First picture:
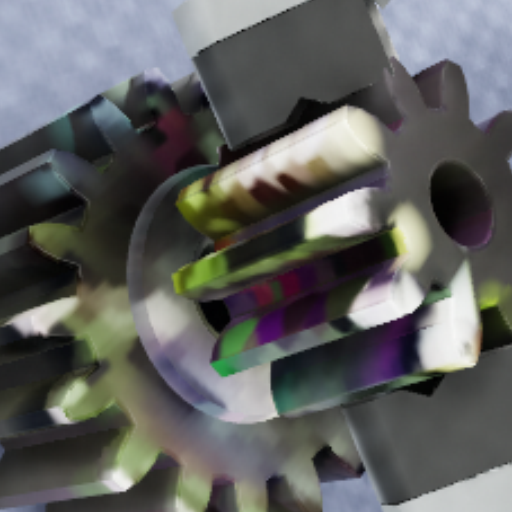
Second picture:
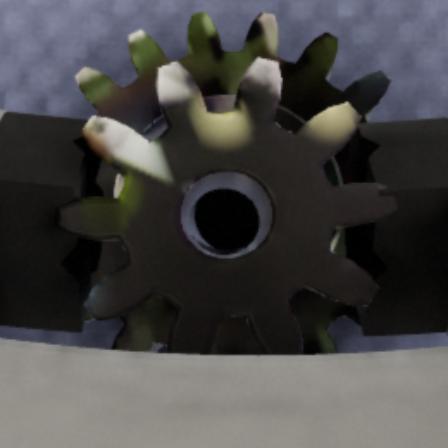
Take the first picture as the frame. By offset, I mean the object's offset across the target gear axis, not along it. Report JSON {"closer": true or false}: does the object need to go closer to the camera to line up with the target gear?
{"closer": true}
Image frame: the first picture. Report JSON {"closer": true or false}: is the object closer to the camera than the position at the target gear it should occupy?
{"closer": false}
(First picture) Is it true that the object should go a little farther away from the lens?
No
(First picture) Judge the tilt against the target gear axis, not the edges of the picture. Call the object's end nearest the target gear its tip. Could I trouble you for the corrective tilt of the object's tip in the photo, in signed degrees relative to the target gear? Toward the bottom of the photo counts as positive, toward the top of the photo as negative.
-3°
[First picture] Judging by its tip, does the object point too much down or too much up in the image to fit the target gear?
down
